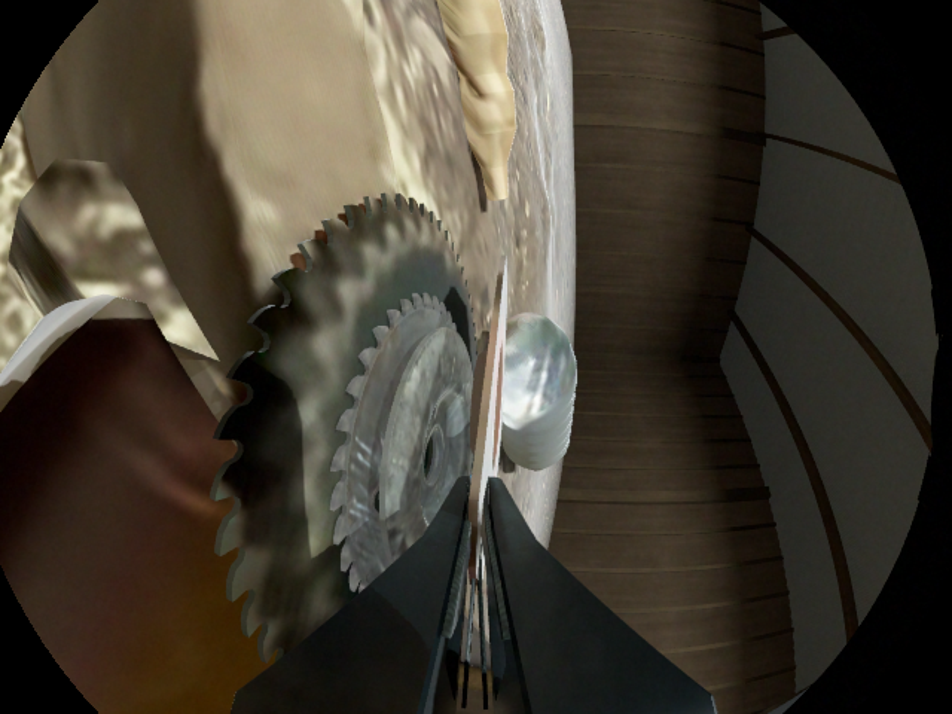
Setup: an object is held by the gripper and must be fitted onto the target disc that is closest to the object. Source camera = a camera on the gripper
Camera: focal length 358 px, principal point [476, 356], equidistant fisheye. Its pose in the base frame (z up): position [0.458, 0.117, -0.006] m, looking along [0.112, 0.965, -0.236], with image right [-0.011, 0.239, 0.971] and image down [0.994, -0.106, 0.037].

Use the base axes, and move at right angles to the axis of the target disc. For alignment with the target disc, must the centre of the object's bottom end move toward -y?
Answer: Yes

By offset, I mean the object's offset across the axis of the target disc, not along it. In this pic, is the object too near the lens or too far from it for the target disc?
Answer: Too far

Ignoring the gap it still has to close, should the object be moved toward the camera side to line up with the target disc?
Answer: Yes

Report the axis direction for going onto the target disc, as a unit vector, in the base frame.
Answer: [0.00, 0.00, -1.00]

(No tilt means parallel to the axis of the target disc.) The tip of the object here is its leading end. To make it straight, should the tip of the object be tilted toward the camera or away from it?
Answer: The tip should be tilted 7° away from the camera.

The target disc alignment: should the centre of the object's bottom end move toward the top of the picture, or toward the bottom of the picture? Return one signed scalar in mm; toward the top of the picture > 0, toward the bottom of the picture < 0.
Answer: -18.8

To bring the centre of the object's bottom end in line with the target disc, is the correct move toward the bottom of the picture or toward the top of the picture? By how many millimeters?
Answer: Down, 18.8 mm

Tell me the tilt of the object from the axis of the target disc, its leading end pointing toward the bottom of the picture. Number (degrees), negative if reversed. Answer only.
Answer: 0

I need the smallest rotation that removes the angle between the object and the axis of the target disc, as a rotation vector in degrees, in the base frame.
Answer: [7, -2, 0]

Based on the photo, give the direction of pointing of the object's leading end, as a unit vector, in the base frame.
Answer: [-0.03, -0.12, -0.99]

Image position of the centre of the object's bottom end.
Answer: [476, 403]

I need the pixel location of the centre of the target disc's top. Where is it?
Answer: [448, 452]

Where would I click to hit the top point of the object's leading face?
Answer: [480, 352]

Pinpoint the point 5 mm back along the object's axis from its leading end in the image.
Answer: [489, 404]

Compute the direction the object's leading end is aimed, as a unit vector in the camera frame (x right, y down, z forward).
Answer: [-0.99, -0.06, 0.11]

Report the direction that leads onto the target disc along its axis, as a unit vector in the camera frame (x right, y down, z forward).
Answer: [-0.97, -0.04, 0.24]

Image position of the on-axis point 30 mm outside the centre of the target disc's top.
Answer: [535, 460]

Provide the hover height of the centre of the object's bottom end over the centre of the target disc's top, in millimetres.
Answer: 5.3 mm

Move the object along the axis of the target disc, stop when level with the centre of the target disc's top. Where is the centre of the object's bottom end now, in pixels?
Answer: [463, 402]

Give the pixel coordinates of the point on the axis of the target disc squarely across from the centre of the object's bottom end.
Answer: [463, 454]
